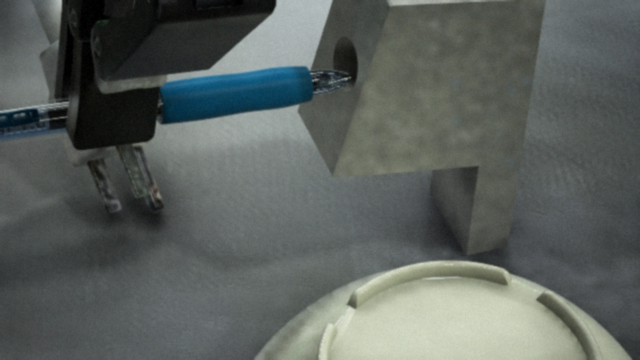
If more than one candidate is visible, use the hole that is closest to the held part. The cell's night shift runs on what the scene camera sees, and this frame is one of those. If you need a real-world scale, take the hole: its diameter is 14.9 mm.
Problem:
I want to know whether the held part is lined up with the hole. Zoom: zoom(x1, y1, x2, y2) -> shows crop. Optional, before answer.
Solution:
zoom(200, 0, 430, 230)
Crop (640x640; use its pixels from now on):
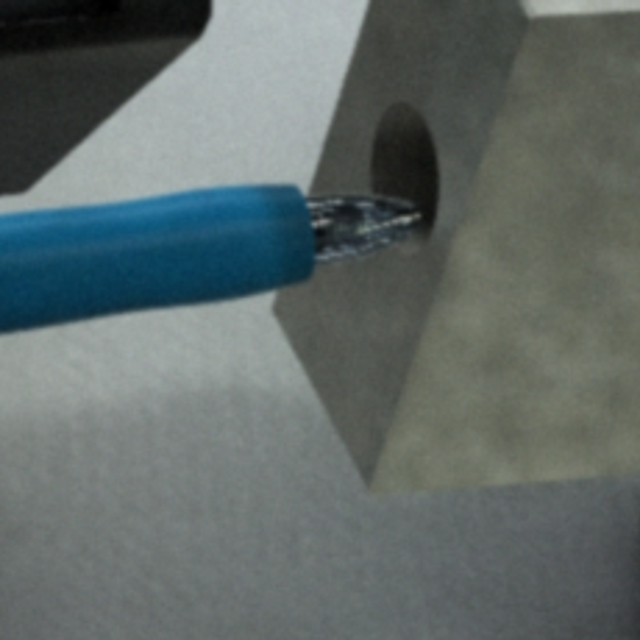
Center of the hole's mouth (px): (404, 178)
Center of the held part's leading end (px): (414, 217)
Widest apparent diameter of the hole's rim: 152 px
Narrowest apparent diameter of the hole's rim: 67 px
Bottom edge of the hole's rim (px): (409, 254)
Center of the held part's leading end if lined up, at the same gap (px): (390, 179)
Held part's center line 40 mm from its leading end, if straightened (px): (35, 240)
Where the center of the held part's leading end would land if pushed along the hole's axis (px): (428, 216)
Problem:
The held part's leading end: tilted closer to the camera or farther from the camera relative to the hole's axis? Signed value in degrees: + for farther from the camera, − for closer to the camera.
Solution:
-5
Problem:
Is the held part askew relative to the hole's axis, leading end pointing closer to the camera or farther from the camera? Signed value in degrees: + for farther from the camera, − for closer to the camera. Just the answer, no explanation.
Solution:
-5
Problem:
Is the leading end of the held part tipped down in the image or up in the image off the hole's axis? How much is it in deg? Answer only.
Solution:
Up, 4°
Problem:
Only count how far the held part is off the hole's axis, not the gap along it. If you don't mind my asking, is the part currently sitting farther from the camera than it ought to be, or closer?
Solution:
closer
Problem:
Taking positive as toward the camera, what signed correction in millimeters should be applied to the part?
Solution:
-4.7 mm
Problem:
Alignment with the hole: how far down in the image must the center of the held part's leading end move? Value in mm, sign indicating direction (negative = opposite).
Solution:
-3.9
